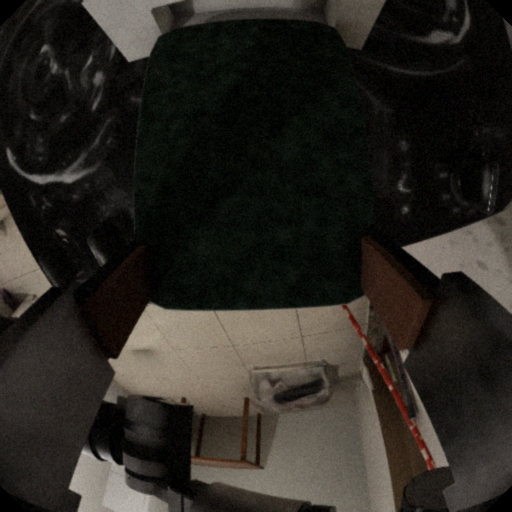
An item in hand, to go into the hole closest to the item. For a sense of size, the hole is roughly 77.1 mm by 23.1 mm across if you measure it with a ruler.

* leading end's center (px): [247, 33]
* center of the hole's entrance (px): [245, 12]
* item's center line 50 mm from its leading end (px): [250, 128]
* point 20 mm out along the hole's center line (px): [244, 39]
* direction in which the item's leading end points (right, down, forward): [-0.03, -0.99, -0.10]
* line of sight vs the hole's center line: 34.6 deg
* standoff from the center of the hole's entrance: 7 mm
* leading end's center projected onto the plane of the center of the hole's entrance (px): [247, 24]
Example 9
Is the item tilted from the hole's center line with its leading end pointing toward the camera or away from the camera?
toward
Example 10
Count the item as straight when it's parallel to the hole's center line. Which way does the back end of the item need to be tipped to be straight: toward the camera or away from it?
The back end needs to be tipped toward the camera.
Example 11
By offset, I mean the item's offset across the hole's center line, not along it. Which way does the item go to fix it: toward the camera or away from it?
Toward the camera, 8 mm.
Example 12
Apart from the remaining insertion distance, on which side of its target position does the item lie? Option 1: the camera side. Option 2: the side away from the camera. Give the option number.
2
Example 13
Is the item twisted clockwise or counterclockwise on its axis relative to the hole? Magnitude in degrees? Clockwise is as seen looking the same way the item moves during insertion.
clockwise, 1.5 deg
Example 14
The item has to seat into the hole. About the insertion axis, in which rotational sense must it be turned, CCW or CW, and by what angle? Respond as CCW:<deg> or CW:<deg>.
CCW:1.5
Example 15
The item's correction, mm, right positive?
-1 mm
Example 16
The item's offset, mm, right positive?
1 mm
